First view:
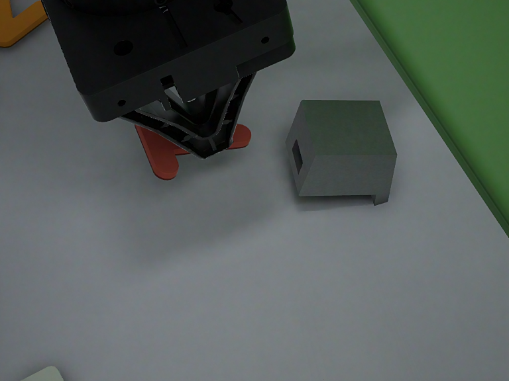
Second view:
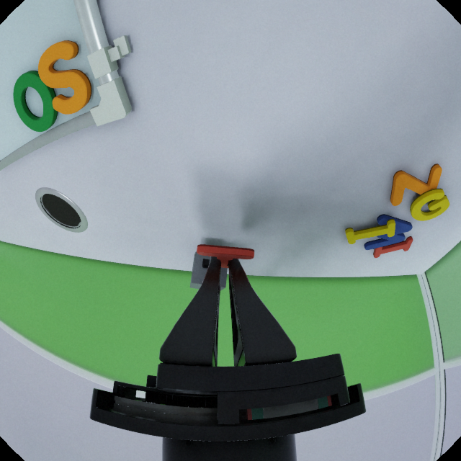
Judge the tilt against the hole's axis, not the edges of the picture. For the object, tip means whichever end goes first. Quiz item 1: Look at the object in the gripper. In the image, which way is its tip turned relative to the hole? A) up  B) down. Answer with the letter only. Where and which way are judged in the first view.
A

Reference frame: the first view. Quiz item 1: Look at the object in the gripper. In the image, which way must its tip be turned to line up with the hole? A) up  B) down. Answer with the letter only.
B

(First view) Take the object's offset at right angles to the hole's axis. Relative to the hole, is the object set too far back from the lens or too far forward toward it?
Too far back from the lens, 2.2 mm.

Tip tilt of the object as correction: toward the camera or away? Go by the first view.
As correction, the tip should be tilted 9° toward the camera.

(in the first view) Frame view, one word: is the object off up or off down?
up

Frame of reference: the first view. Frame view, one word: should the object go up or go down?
down

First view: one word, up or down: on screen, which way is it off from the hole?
up
